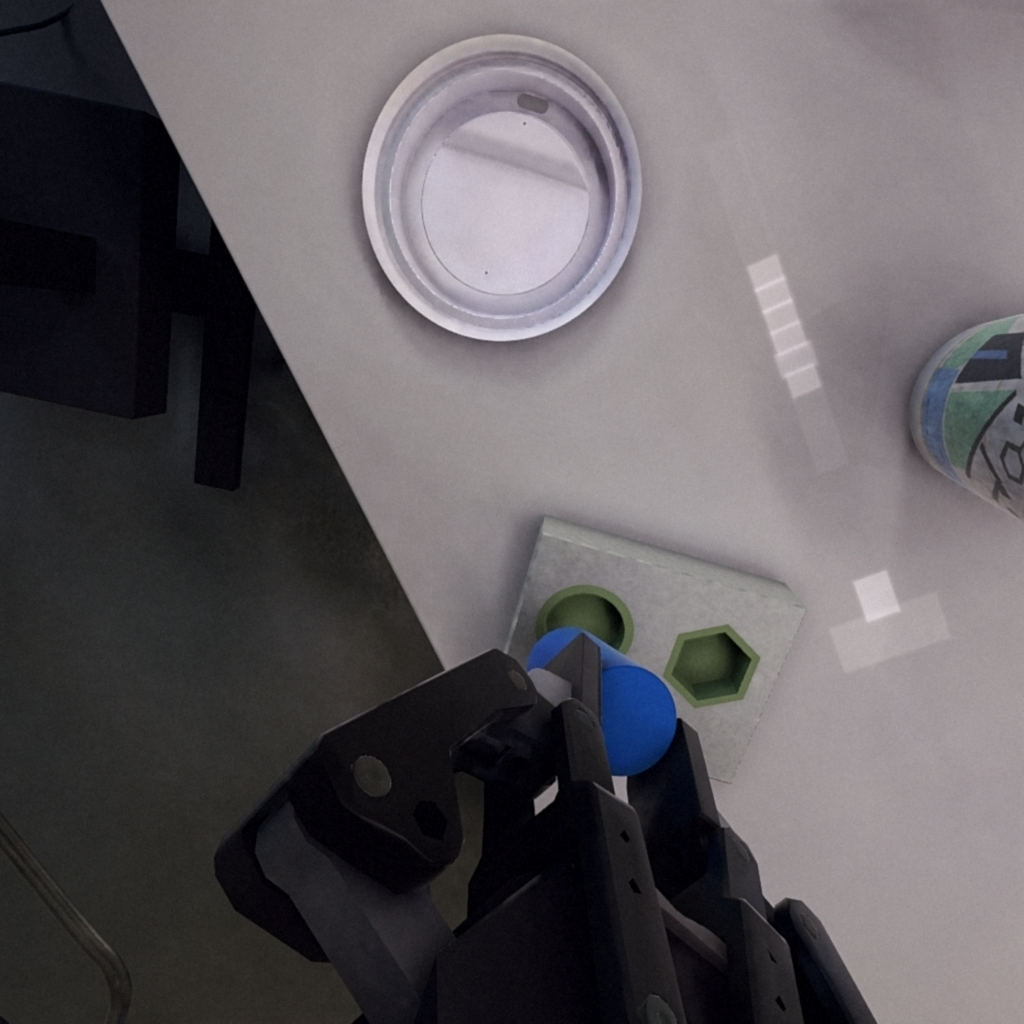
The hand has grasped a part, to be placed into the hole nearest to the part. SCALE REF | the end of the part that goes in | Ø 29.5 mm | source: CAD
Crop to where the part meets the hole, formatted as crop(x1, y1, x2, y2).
crop(360, 560, 710, 910)
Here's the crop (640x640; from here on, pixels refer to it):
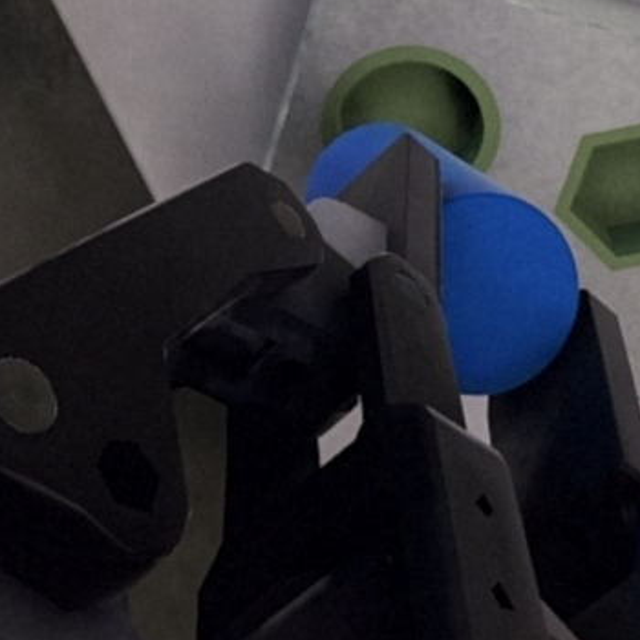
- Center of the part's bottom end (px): (379, 197)
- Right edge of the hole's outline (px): (484, 127)
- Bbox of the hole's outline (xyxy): [336, 61, 483, 194]
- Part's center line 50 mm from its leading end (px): (458, 274)
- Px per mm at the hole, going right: 4.9
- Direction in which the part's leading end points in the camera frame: [-0.16, 0.00, 0.99]
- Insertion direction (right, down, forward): [0.08, -0.25, 0.96]
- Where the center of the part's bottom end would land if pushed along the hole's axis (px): (379, 158)

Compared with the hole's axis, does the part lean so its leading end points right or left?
Left

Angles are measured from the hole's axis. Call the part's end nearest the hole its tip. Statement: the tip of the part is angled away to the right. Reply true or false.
false

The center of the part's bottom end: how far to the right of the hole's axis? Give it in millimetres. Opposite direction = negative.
-7

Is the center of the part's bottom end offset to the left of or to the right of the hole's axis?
Left

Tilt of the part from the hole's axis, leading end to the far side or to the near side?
Far side

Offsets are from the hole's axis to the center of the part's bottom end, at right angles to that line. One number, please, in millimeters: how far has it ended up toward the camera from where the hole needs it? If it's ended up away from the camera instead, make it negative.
-7 mm

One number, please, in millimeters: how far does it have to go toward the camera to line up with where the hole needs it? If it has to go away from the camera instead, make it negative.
+7 mm
